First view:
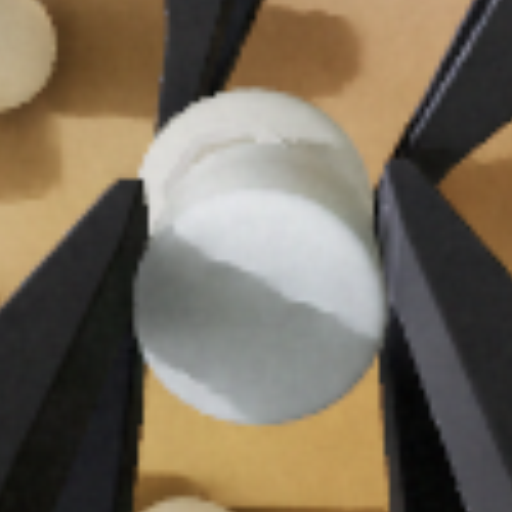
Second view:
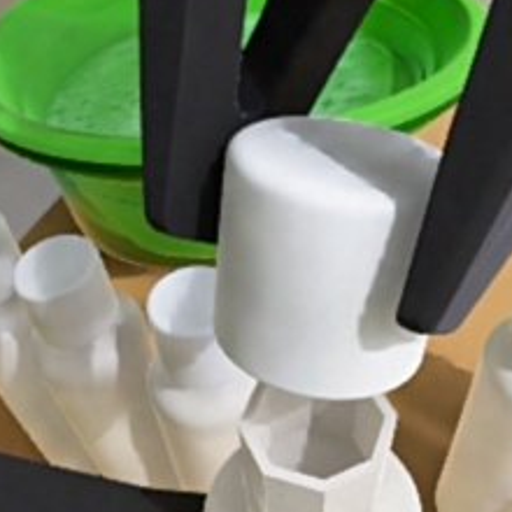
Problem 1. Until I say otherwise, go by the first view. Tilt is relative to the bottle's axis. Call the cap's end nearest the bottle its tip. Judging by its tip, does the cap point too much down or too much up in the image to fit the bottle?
up
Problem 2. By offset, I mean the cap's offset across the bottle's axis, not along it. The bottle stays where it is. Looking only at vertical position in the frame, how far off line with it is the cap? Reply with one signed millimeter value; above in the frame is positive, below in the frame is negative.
-6 mm
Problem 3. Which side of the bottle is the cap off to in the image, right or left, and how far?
Right, 3 mm
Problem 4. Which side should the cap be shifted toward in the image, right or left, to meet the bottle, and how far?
Left, 3 mm
